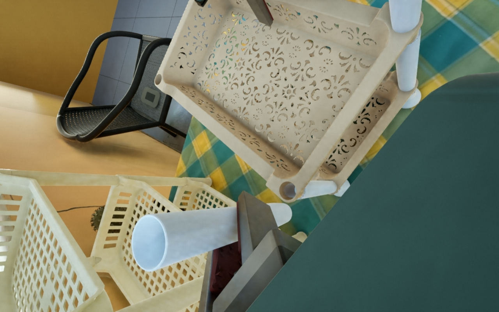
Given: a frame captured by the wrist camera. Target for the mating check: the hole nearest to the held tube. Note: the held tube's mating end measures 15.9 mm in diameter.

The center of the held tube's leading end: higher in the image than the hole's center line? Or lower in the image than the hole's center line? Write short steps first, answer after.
Leading end at x=282, y=213, hole at x=287, y=190
Gap along the axis ≈ 21.5 mm
Pushed straight in, it lands at x=294, y=210
Its miss has a component of 20.4 px toward the bottom of the picture
Scale that way ≈ 1.18 px/mm
Offset = 20.4 / 1.18 = 17.3 mm
Answer: Lower

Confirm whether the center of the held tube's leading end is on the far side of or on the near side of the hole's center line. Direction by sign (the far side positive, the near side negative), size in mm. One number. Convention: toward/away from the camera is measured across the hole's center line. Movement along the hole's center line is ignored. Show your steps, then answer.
Leading end at x=282, y=213, hole at x=287, y=190
Gap along the axis ≈ 21.5 mm
Pushed straight in, it lands at x=294, y=210
Its miss has a component of 2.9 px to the near side
Scale that way ≈ 1.06 px/mm
Offset = 2.9 / 1.06 = 2.7 mm
Answer: -2.7

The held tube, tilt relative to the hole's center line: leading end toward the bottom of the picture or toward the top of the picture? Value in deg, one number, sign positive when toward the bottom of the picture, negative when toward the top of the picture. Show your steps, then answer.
Leading end at x=282, y=213
50 mm back along its center line: x=251, y=219
If it were straight, that would be at x=246, y=221
The difference has a component of 1.4 px toward the top of the picture
At about 1.74 px/mm, that's 1.4 / 1.74 = 0.8 mm
Its rear end leans asin(0.8 / 50) = 1° that way, so its leading end points toward the bottom of the picture
Answer: +1

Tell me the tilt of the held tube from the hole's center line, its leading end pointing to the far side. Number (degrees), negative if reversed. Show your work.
Leading end at x=282, y=213
50 mm back along its center line: x=251, y=219
If it were straight, that would be at x=246, y=221
The difference has a component of 5.7 px to the near side
At about 1.37 px/mm, that's 5.7 / 1.37 = 4.2 mm
Its rear end leans asin(4.2 / 50) = 5° that way, so its leading end points to the far side
Answer: +5
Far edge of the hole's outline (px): x=279, y=192
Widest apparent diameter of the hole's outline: 19 px
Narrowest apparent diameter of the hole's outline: 17 px
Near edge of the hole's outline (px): x=296, y=189
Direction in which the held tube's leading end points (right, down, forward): [0.50, 0.13, 0.86]
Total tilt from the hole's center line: 5°
